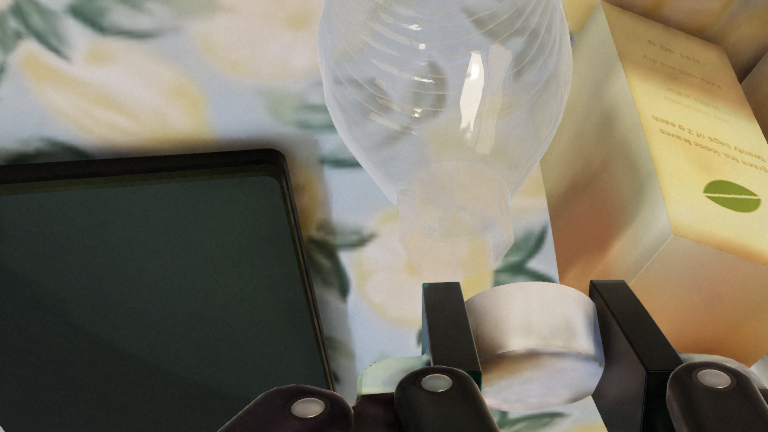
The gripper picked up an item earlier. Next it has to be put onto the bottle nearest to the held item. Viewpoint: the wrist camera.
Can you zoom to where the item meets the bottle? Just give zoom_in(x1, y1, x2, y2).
zoom_in(370, 92, 710, 432)
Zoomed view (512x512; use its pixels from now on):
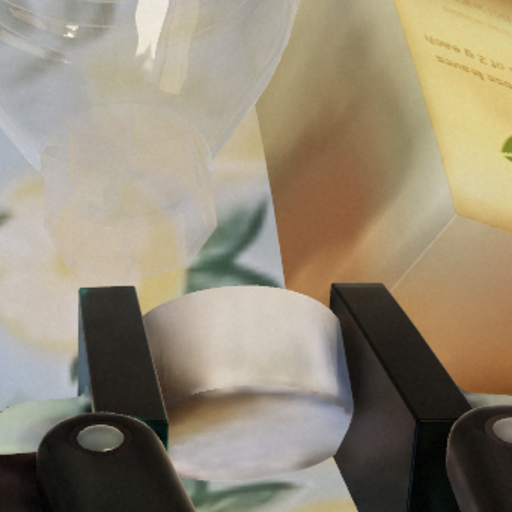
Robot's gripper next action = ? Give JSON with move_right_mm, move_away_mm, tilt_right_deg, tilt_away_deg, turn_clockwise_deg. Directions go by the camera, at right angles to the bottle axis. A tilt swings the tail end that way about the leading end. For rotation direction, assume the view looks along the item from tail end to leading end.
{"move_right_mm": -11.8, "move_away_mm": -6.7, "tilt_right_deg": 0, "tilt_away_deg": -10, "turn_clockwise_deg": 0}
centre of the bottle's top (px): (129, 225)
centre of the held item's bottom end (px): (230, 338)
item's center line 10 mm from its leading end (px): (239, 409)
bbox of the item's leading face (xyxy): [120, 280, 341, 388]
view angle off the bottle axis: 46°
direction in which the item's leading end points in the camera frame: [-0.01, -0.81, 0.58]
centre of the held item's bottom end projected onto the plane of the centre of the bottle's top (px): (220, 252)
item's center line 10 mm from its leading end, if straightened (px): (238, 401)
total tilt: 10°
